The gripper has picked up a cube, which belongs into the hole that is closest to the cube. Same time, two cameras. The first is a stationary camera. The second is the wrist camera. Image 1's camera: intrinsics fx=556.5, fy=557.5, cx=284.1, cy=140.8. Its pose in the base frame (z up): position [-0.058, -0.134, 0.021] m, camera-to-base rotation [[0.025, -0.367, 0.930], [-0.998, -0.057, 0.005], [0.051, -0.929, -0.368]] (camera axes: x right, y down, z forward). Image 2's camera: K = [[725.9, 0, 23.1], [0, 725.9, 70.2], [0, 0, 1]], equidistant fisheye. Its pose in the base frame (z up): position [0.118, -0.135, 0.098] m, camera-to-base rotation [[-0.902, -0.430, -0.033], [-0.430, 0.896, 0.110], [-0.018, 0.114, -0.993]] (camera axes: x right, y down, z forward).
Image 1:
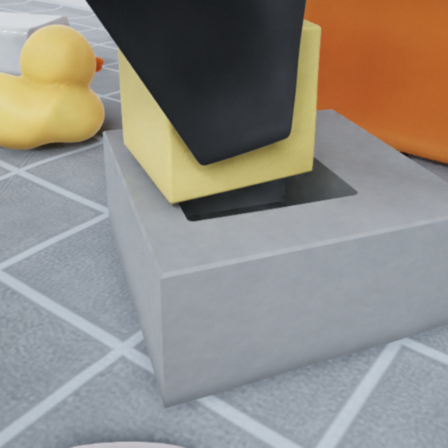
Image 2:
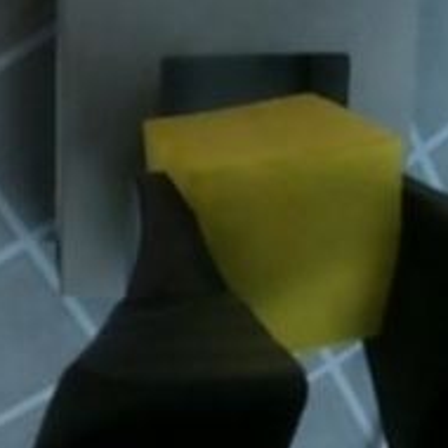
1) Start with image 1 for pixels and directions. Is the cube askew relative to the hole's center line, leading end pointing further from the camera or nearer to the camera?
further
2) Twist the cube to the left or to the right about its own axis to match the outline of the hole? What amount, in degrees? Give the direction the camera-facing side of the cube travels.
6.6° left
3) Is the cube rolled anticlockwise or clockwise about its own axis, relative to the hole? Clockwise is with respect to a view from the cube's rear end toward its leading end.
anticlockwise
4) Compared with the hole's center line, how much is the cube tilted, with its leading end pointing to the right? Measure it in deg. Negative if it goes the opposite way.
+0.6
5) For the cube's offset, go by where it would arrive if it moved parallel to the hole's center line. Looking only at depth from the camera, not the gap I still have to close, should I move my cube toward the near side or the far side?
Toward the near side.
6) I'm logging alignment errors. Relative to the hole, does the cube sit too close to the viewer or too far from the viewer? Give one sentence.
It sits too far from the viewer.
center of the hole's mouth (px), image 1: (248, 171)
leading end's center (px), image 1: (215, 157)
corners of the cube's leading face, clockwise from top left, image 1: (123, 144), (247, 122), (313, 172), (170, 206)
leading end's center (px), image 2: (234, 192)
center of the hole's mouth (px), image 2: (254, 154)
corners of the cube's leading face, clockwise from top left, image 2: (141, 115), (311, 92), (314, 260), (154, 288)
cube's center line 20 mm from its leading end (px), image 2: (268, 227)
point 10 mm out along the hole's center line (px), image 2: (270, 166)
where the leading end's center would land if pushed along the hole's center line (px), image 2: (230, 189)
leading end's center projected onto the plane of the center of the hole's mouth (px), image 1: (215, 167)
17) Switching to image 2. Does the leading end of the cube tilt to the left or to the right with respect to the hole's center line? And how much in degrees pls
1.8° left
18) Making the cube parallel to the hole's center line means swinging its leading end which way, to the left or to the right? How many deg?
1.8° right
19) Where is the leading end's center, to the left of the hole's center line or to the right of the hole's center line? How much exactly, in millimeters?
5 mm left
